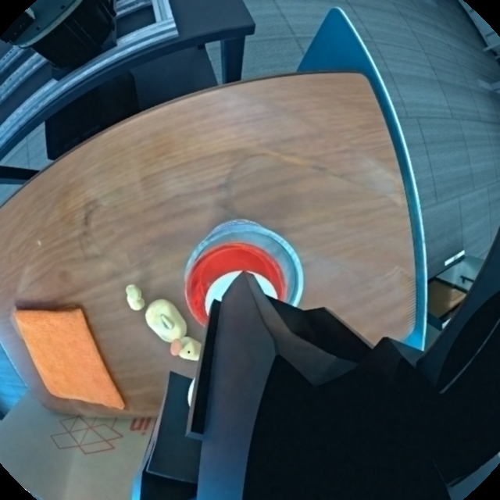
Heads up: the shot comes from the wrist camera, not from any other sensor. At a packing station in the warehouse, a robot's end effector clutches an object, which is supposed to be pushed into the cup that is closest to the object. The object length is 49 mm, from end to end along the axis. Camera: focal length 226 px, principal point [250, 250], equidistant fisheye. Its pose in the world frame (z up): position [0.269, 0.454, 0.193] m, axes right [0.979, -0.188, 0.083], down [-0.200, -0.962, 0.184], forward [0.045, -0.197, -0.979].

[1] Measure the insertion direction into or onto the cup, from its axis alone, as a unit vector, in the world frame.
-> [0.00, 0.00, -1.00]

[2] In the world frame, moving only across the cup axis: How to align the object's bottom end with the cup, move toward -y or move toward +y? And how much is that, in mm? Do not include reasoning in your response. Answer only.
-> 0 mm

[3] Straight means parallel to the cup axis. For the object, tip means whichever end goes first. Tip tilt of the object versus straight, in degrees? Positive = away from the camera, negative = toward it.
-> -5°

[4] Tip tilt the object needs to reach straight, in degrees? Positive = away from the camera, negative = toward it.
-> +5°

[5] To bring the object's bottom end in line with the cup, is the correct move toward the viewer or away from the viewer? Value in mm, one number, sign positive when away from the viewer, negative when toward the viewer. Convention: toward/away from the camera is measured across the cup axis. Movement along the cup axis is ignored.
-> 1

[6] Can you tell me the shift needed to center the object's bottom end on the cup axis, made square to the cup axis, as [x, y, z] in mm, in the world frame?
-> [-2.0, -0.4, 0.0]

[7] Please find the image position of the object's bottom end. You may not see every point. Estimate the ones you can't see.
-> [241, 303]

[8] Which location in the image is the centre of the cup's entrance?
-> [236, 294]

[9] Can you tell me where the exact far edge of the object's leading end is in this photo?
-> [244, 332]

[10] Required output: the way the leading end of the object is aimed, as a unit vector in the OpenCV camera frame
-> [-0.08, -0.27, 0.96]

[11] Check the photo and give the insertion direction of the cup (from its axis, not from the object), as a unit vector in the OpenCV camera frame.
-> [-0.08, -0.18, 0.98]

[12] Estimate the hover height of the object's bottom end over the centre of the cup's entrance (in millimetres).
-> 12 mm

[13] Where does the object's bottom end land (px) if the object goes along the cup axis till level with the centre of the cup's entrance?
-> [240, 292]
